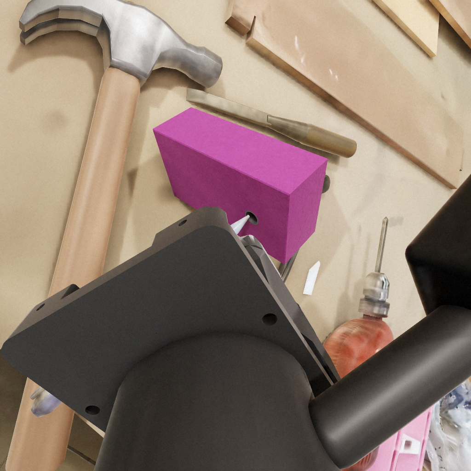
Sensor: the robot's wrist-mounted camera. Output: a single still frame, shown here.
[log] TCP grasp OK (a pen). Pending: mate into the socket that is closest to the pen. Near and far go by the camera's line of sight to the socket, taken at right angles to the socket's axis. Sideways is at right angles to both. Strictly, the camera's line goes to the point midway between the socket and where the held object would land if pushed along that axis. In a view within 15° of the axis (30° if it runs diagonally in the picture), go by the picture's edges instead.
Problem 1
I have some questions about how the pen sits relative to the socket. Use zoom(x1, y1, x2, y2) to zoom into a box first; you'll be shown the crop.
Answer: zoom(200, 180, 300, 280)
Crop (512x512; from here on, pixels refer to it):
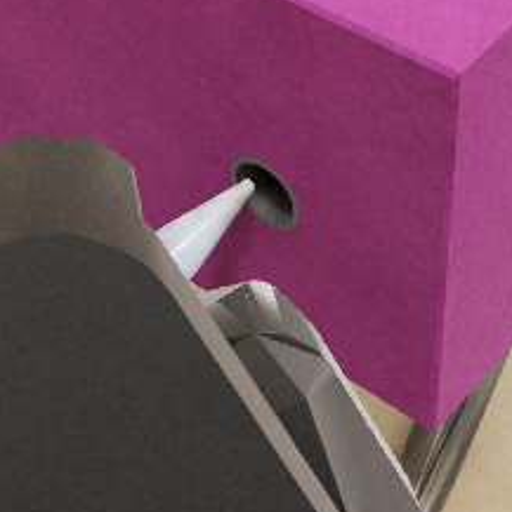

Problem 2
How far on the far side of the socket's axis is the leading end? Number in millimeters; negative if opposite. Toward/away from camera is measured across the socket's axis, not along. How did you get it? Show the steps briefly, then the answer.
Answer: Leading end at [250, 184], socket at [264, 193]
Gap along the axis ≈ 0.4 mm
Pushed straight in, it lands at [252, 182]
Its miss has a component of 1.3 px farther from the camera
Scale that way ≈ 4.06 px/mm
Offset = 1.3 / 4.06 = 0.3 mm
Answer: 0.3
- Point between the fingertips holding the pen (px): [55, 350]
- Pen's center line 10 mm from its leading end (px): [196, 233]
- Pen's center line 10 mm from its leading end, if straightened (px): [197, 230]
